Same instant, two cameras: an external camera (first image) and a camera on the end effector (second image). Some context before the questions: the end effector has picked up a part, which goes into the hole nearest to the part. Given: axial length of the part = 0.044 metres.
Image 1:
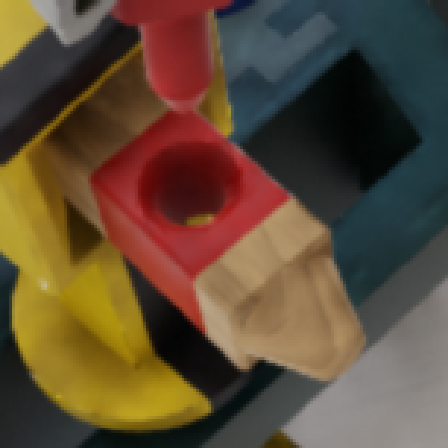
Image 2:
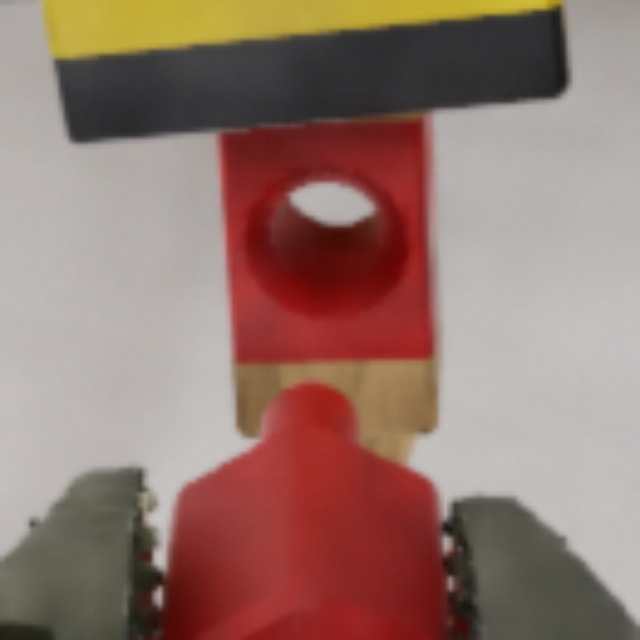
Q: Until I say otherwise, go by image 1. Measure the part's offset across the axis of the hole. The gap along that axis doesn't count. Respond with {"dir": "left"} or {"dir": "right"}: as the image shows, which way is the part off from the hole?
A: {"dir": "right"}
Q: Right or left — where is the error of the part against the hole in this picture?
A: Right
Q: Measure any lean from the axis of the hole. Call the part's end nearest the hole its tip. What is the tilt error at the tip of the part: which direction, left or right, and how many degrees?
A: Left, 3°
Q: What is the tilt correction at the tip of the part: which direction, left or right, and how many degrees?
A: Right, 3°
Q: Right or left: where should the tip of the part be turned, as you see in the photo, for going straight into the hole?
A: right
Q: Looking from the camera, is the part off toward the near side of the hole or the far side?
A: Near side
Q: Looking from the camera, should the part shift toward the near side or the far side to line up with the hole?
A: Far side
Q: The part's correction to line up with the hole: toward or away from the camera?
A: Away
